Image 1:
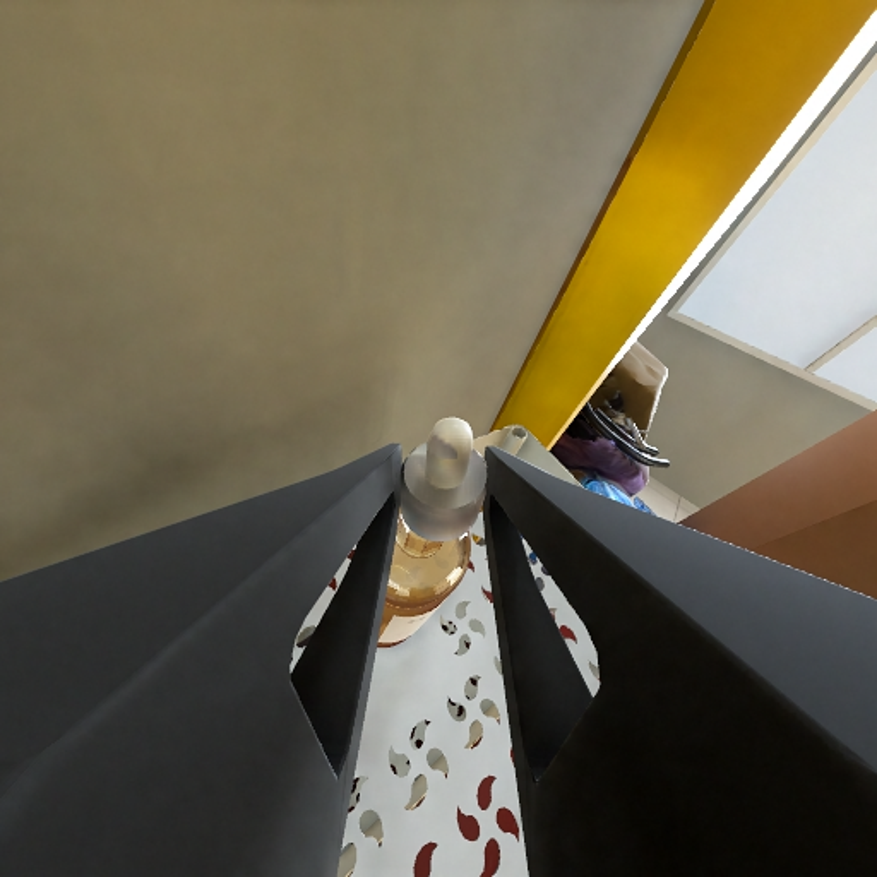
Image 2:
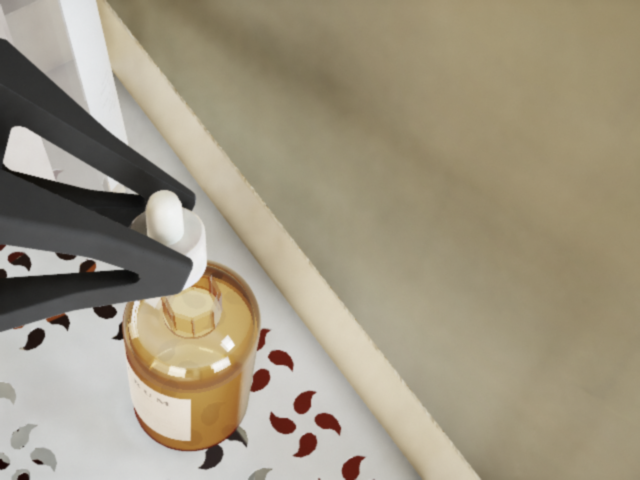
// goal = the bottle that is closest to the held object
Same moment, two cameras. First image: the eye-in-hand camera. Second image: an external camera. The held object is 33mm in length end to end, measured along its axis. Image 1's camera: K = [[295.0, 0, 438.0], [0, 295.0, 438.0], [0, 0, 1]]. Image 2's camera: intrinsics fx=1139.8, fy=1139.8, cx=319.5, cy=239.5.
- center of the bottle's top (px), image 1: [427, 516]
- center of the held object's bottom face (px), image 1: [440, 502]
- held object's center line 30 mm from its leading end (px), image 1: [442, 440]
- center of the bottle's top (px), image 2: [191, 294]
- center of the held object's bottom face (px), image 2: [168, 263]
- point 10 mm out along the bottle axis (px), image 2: [190, 280]
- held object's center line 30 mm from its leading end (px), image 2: [158, 198]
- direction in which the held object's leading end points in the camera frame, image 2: [0.00, 0.65, 0.76]
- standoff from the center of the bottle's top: 22.4 mm
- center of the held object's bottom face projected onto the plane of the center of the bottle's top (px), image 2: [172, 294]
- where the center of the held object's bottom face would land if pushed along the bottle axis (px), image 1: [426, 533]
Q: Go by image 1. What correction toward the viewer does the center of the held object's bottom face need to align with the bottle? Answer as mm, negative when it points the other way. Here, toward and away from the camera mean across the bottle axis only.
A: -6.1
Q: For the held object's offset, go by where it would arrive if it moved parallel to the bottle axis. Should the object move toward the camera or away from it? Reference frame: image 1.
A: away
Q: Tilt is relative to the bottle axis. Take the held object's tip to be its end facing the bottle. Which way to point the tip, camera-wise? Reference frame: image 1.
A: Toward the camera.
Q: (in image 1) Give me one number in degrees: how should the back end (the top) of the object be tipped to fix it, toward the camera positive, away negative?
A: -6°
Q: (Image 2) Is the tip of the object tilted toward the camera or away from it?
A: toward
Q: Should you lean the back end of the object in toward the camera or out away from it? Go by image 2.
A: toward
